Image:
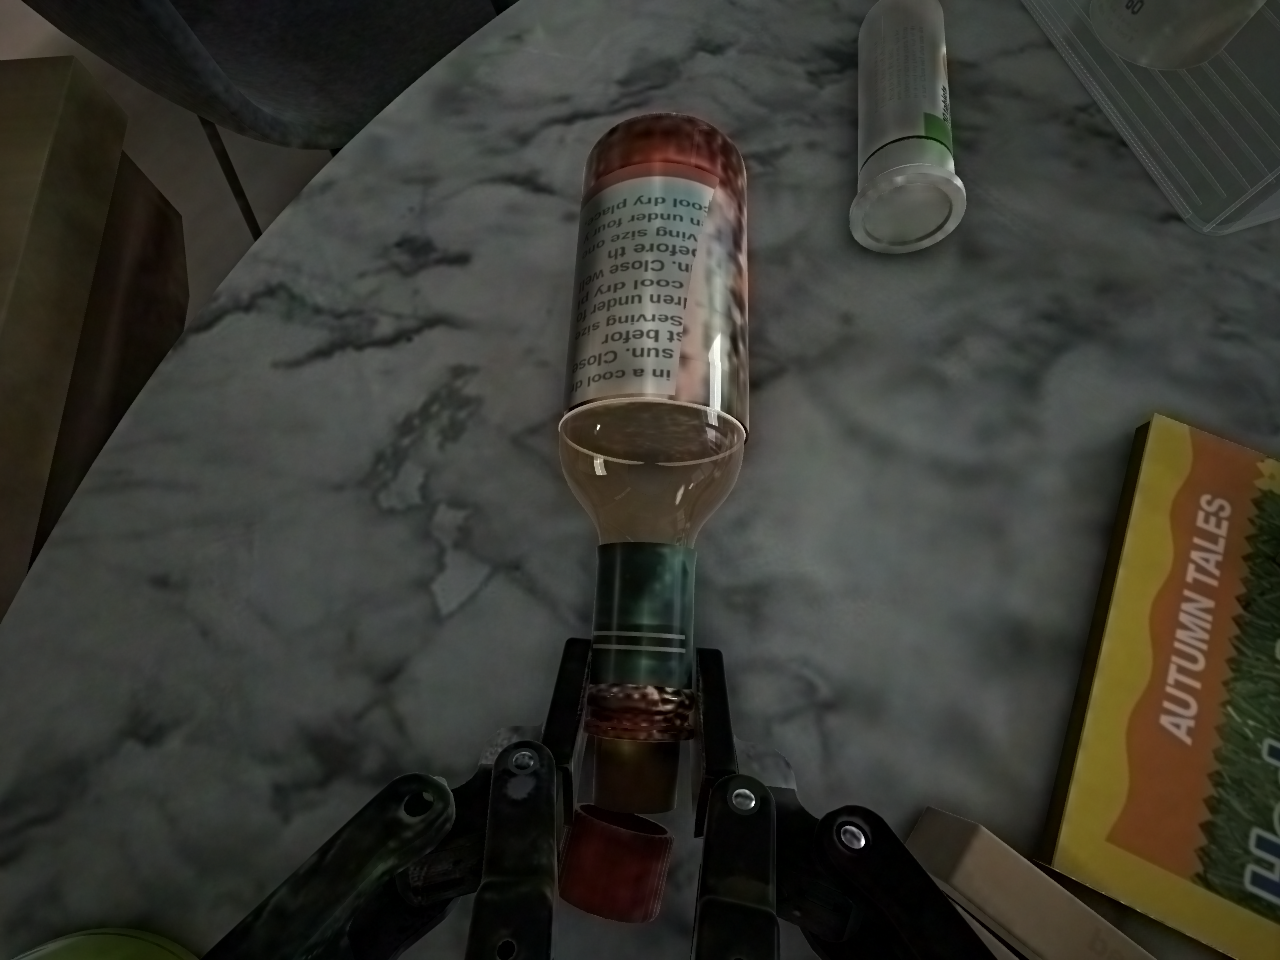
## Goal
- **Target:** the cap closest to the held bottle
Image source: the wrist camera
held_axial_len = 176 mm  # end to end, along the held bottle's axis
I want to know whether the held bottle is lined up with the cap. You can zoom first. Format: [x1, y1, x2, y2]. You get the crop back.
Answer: [400, 460, 790, 850]
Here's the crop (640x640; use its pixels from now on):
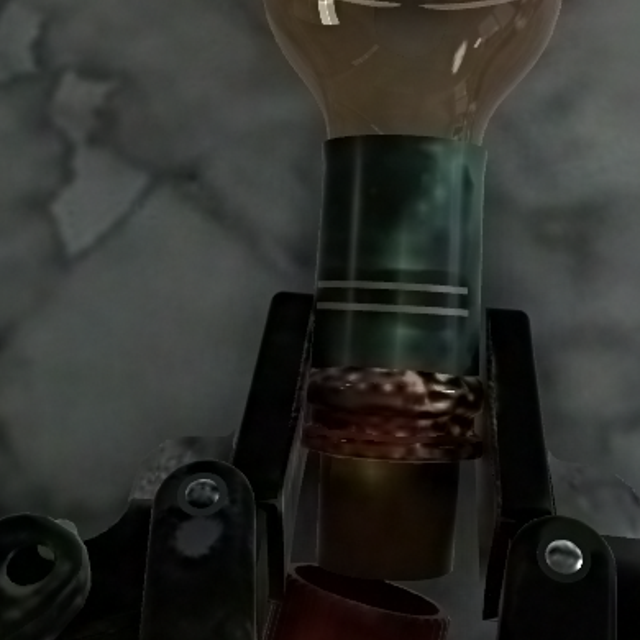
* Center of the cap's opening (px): (366, 590)
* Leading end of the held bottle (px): (384, 566)
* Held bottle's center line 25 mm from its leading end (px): (393, 377)
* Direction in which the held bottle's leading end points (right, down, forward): [-0.05, 0.96, -0.28]
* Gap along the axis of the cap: 2.7 mm
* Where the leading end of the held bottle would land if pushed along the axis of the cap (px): (379, 587)
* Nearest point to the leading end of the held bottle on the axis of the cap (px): (371, 568)

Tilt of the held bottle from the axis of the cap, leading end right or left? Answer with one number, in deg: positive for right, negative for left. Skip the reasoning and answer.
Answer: 12

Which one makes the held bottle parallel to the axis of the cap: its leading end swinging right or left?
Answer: Left

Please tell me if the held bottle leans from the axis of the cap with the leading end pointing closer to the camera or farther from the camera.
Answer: Farther

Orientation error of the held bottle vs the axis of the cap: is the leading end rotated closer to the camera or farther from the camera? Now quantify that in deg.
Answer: 3 deg farther

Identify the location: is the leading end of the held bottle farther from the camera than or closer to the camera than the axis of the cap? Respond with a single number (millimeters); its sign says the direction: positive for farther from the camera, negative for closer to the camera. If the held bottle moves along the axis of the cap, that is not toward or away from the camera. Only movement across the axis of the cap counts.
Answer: 4.8
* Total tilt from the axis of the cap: 12 deg
